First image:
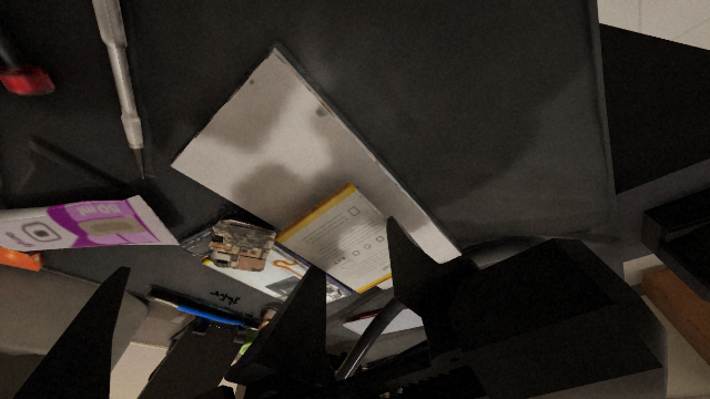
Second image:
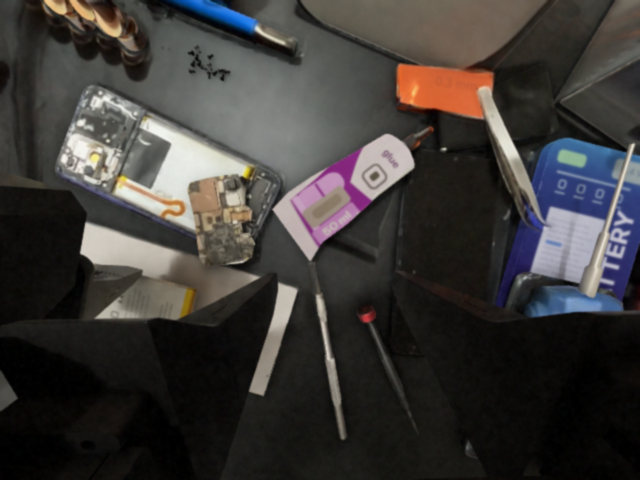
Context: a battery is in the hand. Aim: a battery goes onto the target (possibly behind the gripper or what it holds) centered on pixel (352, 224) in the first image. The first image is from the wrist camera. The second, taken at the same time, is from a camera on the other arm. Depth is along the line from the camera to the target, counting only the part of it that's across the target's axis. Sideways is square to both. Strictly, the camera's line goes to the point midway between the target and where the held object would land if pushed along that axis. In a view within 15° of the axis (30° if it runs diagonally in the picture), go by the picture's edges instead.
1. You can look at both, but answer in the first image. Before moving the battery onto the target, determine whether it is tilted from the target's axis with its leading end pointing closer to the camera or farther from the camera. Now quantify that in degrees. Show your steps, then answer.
Leading end at [355, 246]
10 mm back along its center line: [356, 257]
If it were straight, that would be at [356, 258]
The difference has a component of 1.0 px closer to the camera
At about 0.8 px/mm, that's 1.0 / 0.8 = 1.2 mm
Its tail end leans asin(1.2 / 10) = 7° that way, so its leading end points farther from the camera
Answer: 7° farther
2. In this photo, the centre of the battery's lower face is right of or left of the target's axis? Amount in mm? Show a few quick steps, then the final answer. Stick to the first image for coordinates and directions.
Leading end at [355, 246], target at [352, 224]
Gap along the axis ≈ 20.2 mm
Pushed straight on, it lands at [354, 223]
Its miss has a component of 1.3 px right
Scale that way ≈ 1.31 px/mm
Offset = 1.3 / 1.31 = 1.0 mm
Answer: 1.0 mm right
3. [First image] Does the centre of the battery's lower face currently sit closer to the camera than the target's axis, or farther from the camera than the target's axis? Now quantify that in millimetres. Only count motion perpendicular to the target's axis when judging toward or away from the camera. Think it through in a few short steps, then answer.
The first image: leading end at [355, 246], target at [352, 224]
The second image: leading end at [123, 314], target at [147, 302]
Let g be the gap along the axis, d the offset away from the first image's camera, and s the offset to the right in the first image
s ≈ 1.0 mm
In the first image it looks 15.3 mm out along the axis: 0.77 g + 0.63 d = 15.3
In the second image it looks 0.7 mm across the axis (down is positive): -0.98 d + 0.22 s = 0.7
Solving: g = 20.3 mm, d = -0.5 mm
Answer: 0.5 mm closer
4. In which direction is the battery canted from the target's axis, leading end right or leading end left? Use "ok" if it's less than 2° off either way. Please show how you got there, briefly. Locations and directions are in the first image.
Leading end at [355, 246]
10 mm back along its center line: [356, 257]
If it were straight, that would be at [356, 258]
The difference has a component of 0.3 px right
At about 1.49 px/mm, that's 0.3 / 1.49 = 0.2 mm
Its tail end leans asin(0.2 / 10) = 1° that way, so its leading end points left
Answer: ok
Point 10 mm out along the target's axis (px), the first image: [353, 234]
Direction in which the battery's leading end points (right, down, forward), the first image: [-0.06, -0.61, 0.79]
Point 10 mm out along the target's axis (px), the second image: [136, 307]
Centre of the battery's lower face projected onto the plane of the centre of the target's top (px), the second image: [146, 304]
